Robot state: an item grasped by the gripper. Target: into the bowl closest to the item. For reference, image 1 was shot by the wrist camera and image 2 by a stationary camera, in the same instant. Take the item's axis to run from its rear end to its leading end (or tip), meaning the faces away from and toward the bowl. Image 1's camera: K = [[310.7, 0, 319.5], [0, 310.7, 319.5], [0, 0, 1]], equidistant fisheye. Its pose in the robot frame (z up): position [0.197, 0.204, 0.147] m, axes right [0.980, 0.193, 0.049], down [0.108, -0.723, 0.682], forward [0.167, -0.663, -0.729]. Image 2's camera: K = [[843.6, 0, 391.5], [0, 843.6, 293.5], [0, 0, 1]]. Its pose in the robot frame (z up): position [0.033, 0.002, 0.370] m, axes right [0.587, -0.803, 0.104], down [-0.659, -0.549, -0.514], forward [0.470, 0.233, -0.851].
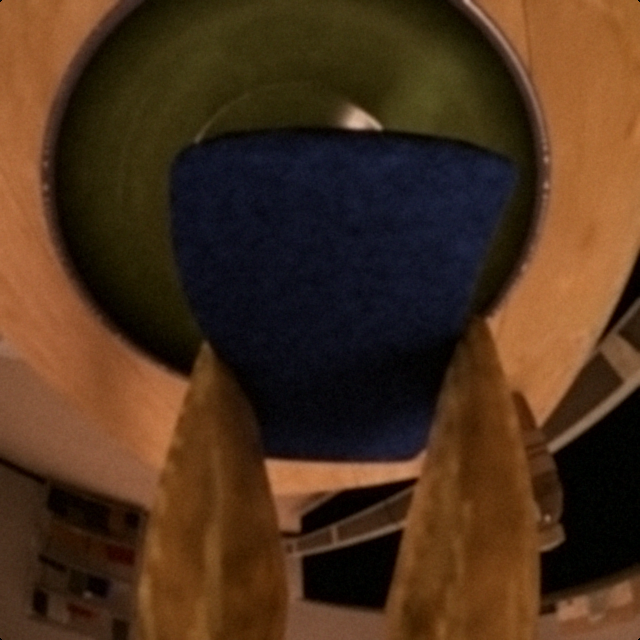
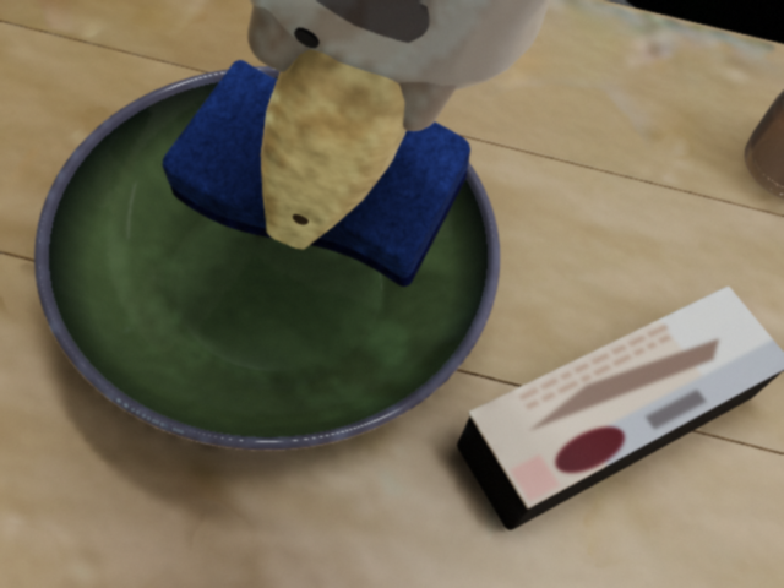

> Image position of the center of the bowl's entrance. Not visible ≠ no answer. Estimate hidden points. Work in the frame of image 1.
(291, 241)
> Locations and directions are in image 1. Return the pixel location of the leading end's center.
(341, 321)
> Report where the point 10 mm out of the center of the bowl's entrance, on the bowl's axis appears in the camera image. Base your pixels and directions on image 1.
(290, 256)
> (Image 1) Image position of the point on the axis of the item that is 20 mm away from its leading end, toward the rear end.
(341, 369)
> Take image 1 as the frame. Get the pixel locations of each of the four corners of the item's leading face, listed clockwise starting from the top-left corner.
(186, 143), (479, 129), (422, 417), (266, 420)
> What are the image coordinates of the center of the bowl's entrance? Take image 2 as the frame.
(275, 229)
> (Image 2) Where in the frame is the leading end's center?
(320, 183)
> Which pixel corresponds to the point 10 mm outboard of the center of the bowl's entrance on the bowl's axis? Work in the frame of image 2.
(274, 216)
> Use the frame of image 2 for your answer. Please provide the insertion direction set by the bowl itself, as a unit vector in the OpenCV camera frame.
[-0.10, 0.51, 0.85]
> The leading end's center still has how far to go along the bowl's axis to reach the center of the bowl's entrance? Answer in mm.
26 mm
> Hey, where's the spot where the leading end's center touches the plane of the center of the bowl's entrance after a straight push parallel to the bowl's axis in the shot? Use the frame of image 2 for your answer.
(318, 218)
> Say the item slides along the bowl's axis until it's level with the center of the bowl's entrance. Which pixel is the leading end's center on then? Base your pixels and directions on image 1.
(334, 274)
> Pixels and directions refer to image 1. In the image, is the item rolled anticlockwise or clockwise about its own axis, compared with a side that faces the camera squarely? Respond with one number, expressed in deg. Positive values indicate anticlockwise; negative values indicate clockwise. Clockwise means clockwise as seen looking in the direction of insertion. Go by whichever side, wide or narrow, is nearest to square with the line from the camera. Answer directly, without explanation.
1
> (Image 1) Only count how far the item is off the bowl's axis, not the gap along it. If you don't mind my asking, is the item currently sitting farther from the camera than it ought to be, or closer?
farther
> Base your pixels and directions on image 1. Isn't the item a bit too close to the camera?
No
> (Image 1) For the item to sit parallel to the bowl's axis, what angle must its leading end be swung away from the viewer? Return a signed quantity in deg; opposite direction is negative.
-4
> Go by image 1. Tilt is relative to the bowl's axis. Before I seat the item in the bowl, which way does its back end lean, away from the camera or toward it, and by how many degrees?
Toward the camera, by 4 degrees.
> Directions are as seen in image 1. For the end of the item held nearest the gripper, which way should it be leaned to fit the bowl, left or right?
right
